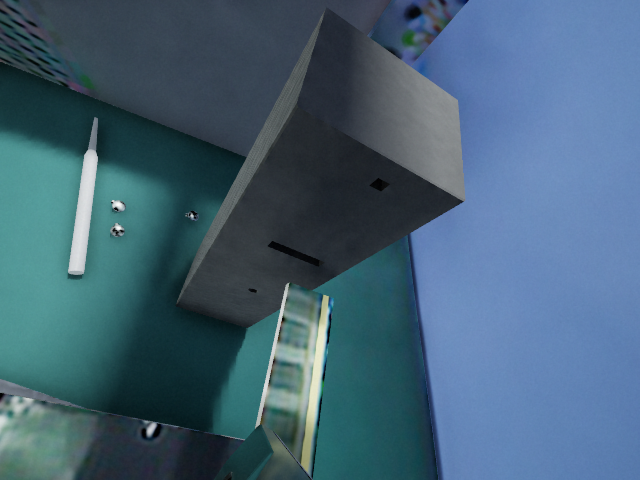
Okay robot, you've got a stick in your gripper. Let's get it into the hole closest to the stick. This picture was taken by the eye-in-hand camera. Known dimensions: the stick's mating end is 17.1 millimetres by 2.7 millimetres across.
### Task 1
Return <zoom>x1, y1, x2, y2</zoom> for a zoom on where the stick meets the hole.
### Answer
<zoom>180, 190, 470, 480</zoom>
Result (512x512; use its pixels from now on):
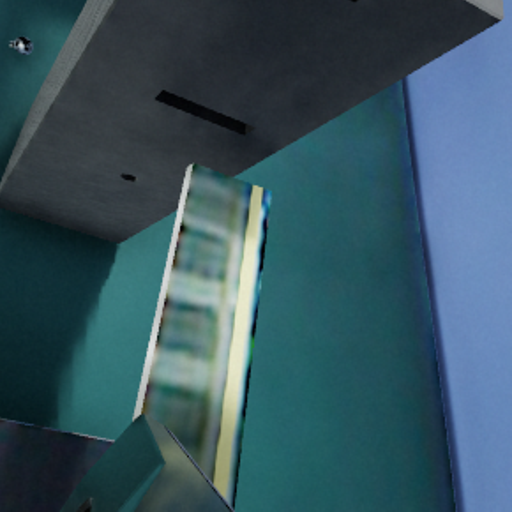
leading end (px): (230, 179)
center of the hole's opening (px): (205, 113)
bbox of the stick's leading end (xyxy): [187, 161, 271, 195]
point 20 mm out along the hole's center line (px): (181, 217)
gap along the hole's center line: 8 mm
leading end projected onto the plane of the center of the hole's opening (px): (237, 140)
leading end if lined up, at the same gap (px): (196, 154)
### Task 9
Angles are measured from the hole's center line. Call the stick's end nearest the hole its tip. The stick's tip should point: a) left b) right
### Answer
b
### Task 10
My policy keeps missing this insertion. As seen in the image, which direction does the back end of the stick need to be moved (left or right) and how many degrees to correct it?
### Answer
Left, 2 degrees
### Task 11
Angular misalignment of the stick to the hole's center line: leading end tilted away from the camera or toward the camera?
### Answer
away
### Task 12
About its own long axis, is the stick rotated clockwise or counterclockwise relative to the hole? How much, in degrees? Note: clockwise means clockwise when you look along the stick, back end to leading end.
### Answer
1° clockwise
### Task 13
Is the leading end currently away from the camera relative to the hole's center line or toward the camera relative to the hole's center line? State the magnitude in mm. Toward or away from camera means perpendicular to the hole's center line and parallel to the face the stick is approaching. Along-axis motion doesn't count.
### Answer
8 mm away
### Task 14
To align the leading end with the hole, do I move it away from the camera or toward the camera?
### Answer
toward
